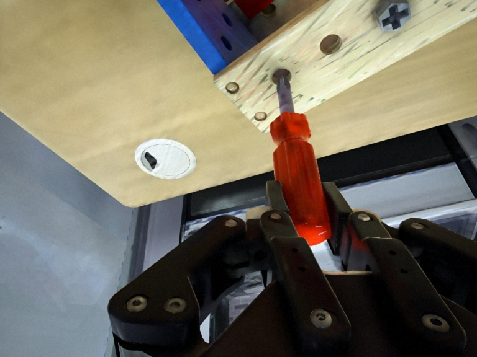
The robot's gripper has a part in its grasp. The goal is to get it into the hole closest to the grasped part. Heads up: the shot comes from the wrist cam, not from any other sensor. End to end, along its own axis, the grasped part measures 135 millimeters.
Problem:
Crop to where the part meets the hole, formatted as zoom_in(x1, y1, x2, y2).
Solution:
zoom_in(240, 30, 340, 130)
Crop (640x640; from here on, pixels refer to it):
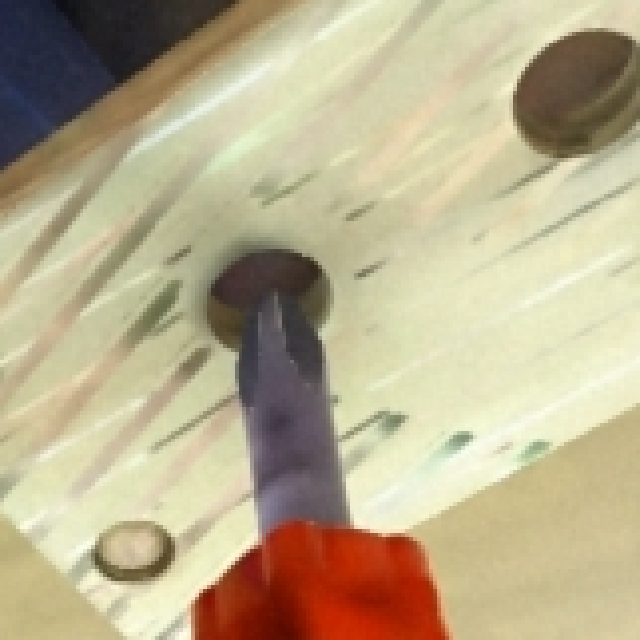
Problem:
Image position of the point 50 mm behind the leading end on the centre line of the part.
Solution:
[313, 584]
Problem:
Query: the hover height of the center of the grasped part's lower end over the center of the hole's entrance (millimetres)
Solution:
5.1 mm
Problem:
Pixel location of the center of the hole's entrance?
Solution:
[269, 304]
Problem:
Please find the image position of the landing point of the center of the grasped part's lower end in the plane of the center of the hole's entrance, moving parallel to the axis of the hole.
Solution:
[267, 279]
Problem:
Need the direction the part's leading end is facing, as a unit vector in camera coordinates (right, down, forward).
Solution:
[0.01, -0.76, 0.65]
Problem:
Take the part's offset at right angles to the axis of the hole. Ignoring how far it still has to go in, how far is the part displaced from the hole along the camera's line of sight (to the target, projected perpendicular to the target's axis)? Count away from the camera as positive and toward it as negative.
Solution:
-3.5 mm
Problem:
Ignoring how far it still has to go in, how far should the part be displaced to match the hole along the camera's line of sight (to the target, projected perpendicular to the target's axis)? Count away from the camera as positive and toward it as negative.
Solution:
+3.5 mm
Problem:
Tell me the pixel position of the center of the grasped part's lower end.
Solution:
[272, 305]
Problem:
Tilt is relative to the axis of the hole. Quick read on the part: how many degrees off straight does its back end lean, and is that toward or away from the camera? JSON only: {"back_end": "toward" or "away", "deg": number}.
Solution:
{"back_end": "toward", "deg": 3}
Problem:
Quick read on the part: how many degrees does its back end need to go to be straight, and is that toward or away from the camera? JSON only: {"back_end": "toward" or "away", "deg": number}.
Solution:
{"back_end": "away", "deg": 3}
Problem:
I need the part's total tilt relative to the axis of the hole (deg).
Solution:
3°
